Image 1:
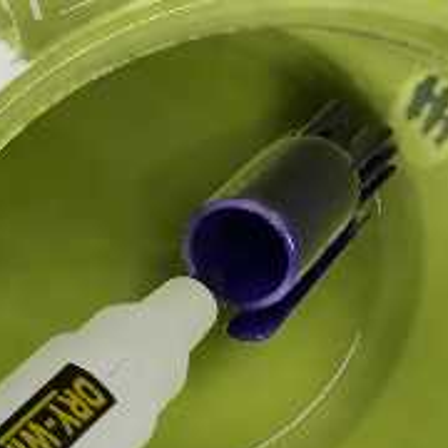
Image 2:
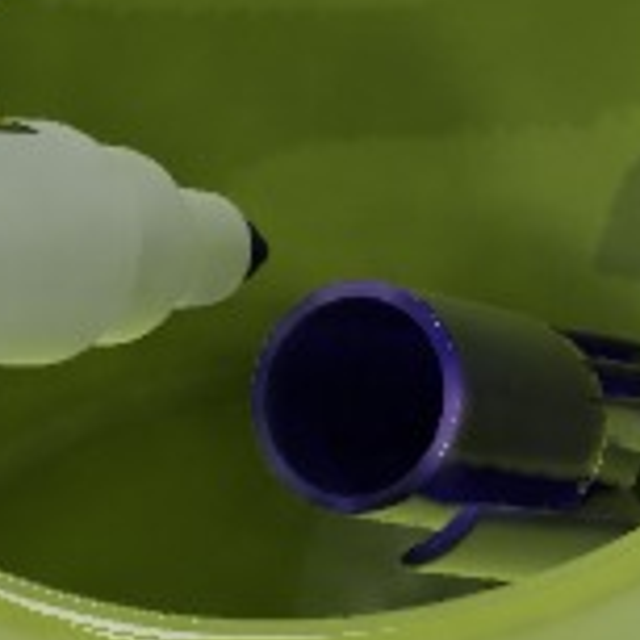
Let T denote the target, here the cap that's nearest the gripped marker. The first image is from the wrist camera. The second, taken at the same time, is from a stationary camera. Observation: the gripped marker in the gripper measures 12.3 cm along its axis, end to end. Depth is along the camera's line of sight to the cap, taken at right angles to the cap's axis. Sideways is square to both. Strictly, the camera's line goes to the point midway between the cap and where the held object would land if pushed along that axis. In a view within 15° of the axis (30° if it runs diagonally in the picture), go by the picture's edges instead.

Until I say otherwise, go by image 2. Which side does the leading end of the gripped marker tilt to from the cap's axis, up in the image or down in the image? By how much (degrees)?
up, 4.9°
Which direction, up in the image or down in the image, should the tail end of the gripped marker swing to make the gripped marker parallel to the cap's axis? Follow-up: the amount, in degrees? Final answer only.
up, 4.9°
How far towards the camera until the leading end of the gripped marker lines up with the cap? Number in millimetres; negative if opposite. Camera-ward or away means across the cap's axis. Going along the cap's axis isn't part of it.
-0.3
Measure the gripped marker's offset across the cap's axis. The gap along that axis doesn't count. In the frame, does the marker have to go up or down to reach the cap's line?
It has to go down in the frame.
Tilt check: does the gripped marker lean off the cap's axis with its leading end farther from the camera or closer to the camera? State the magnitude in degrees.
closer, 1.4°
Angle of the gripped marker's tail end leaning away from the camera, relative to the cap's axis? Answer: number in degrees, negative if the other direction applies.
1.4
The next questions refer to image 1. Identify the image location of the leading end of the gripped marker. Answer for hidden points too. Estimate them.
(219, 275)
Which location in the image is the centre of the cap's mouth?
(238, 255)
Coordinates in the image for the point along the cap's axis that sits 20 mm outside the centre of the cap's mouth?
(171, 322)
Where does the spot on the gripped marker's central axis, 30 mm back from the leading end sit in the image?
(86, 401)
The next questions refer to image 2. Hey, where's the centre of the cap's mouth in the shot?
(354, 396)
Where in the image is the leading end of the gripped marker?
(259, 250)
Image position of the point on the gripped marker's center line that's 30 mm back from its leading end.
(22, 242)
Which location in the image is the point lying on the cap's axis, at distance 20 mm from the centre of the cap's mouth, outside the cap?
(216, 369)
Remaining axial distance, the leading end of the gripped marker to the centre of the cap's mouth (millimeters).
18.0 mm
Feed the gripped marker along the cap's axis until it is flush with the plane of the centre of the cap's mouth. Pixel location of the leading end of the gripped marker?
(382, 277)
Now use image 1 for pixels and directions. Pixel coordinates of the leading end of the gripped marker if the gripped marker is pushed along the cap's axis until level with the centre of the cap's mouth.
(278, 216)
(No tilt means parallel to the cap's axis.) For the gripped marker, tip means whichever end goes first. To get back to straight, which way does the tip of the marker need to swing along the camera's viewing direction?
Away from the camera
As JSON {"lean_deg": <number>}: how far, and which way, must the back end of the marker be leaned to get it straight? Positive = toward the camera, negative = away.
{"lean_deg": 4.9}
